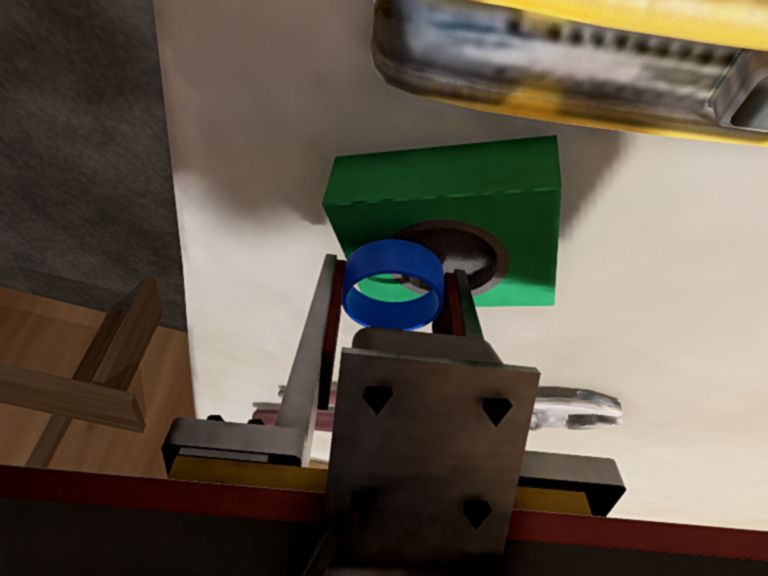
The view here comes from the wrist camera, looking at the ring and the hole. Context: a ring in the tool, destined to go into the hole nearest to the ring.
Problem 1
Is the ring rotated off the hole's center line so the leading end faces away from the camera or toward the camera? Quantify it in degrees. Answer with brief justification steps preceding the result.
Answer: If it were straight, the ring would be seen about 53° from end-on
It's seen about 49° from end-on
Its back end leans 53 - 49 = 4° toward the camera, so its leading end points away from the camera
Answer: 4° away
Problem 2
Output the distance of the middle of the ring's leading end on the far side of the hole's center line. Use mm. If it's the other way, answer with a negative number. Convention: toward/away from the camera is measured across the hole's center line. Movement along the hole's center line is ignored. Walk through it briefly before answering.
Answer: Leading end at [393, 274], hole at [445, 263]
Gap along the axis ≈ 8.2 mm
Pushed straight in, it lands at [396, 255]
Its miss has a component of 2.3 px toward the camera
Scale that way ≈ 1.87 px/mm
Offset = 2.3 / 1.87 = 1.2 mm
Answer: -1.2
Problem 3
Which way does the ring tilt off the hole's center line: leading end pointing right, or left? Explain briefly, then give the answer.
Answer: Leading end at [393, 274]
10 mm back along its center line: [392, 298]
If it were straight, that would be at [389, 299]
The difference has a component of 3.1 px right
At about 3.16 px/mm, that's 3.1 / 3.16 = 1.0 mm
Its back end leans asin(1.0 / 10) = 6° that way, so its leading end points left
Answer: left
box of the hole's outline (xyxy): [393, 227, 498, 293]
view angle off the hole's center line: 51°
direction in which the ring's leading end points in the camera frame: [0.04, -0.77, 0.63]
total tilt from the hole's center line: 7°
